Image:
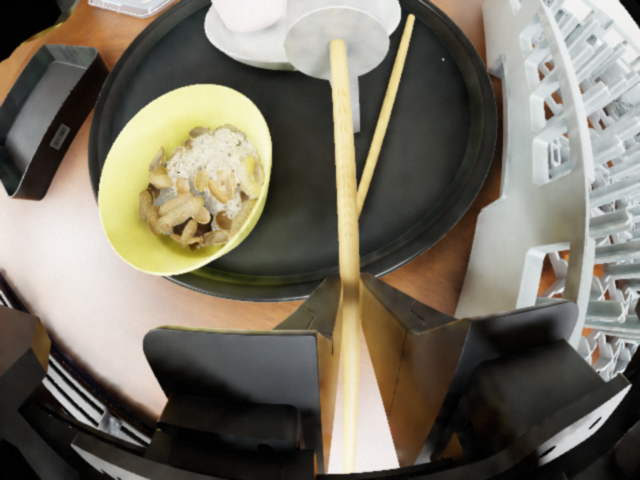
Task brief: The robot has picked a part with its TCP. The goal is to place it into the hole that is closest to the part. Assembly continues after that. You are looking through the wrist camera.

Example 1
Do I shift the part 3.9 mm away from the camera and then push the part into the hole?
No. Swing the part's tail end 10 degrees toward the camera, pivoting on its leading end. Then make that move, and push it straight in.

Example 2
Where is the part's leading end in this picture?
(337, 42)

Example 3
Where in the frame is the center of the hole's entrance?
(336, 47)

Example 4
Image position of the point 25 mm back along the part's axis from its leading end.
(340, 87)

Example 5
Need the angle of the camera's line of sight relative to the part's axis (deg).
51

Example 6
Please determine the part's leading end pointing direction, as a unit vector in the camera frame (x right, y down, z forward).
[-0.04, -1.00, -0.04]

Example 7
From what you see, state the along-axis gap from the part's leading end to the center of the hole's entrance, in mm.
0.5

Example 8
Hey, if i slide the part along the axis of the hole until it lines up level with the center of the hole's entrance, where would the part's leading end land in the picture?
(337, 41)
